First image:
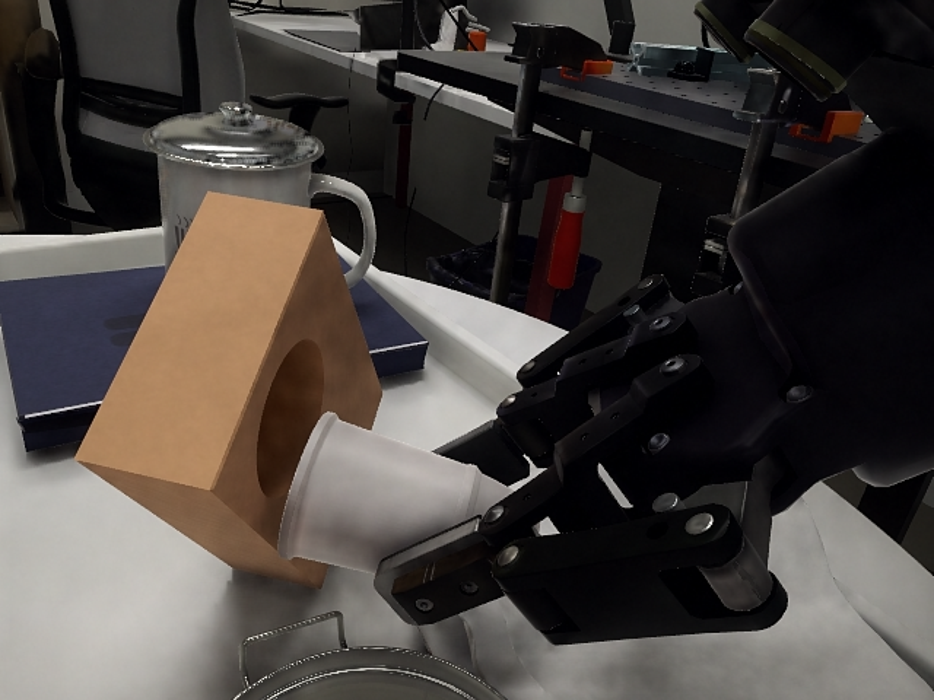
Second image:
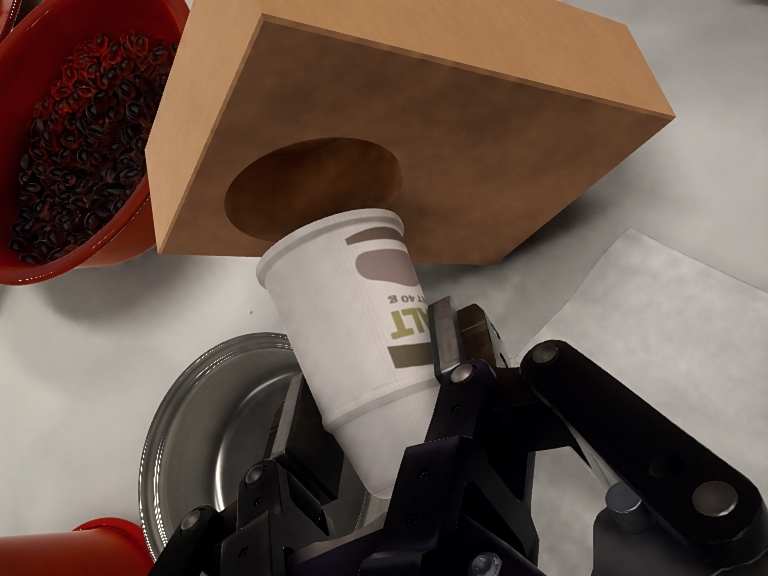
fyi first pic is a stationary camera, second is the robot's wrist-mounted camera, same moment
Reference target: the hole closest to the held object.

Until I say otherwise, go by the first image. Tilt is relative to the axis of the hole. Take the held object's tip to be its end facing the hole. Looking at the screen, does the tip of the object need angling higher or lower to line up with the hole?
Lower
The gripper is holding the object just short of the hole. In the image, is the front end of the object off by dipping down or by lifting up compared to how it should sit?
up
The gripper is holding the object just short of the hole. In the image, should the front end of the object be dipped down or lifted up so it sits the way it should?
down
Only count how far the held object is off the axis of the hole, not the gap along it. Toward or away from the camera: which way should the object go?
Toward the camera
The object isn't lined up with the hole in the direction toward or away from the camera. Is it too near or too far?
Too far
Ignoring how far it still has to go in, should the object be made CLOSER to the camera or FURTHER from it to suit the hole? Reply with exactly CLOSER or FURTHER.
CLOSER
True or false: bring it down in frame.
False
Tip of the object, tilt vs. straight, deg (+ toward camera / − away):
9°
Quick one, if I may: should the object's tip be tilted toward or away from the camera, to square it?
Away
